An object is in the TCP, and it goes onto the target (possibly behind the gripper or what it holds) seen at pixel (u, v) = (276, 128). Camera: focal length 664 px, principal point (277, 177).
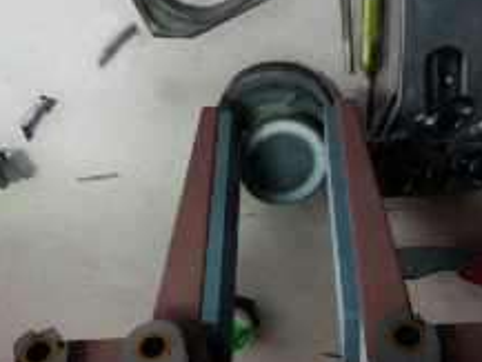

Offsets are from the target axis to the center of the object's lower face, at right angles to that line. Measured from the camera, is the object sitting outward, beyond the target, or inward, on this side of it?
Outward
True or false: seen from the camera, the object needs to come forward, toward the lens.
True
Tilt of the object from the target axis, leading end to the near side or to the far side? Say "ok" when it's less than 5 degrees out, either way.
far side
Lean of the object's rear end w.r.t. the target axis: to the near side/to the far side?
near side
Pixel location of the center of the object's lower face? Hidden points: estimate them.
(283, 159)
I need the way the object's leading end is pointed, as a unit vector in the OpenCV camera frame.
[0.02, -0.29, 0.96]
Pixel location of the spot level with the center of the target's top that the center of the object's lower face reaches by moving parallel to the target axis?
(283, 144)
